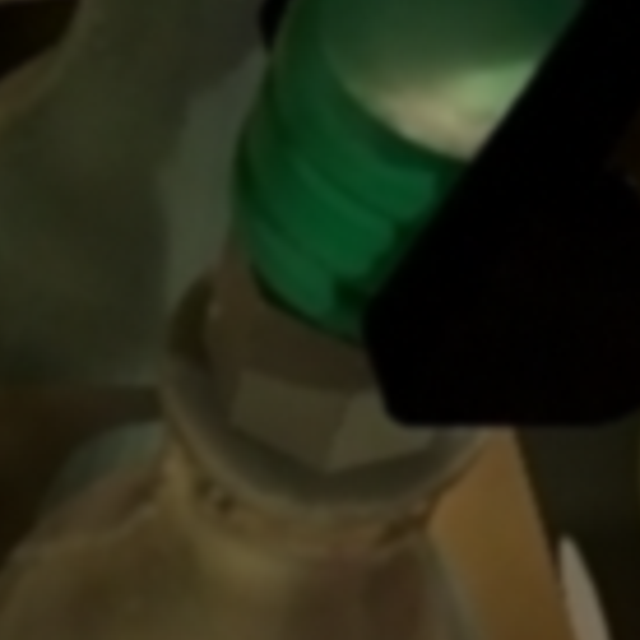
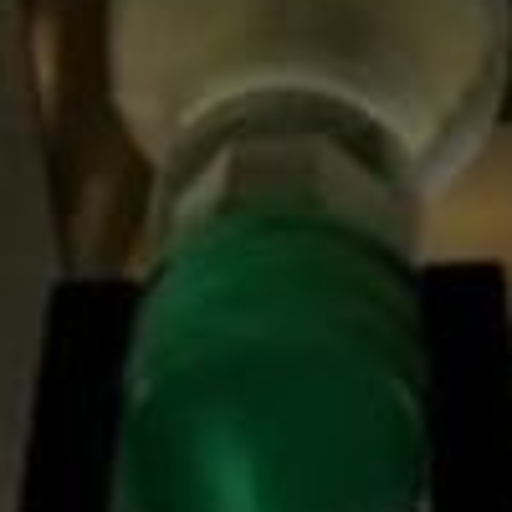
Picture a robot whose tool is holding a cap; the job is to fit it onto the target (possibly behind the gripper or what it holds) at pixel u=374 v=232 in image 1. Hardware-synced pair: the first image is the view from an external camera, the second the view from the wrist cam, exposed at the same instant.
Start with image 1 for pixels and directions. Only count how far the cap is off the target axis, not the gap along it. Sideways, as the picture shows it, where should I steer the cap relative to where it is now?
Further left
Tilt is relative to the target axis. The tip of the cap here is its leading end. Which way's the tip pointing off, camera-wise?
Toward the camera.
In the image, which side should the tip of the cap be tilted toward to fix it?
Right
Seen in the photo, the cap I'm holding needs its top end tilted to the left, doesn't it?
Yes
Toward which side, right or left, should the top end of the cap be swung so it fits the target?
left
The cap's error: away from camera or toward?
Away from the camera.
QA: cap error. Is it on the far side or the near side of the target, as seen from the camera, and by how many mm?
Far side, 1 mm
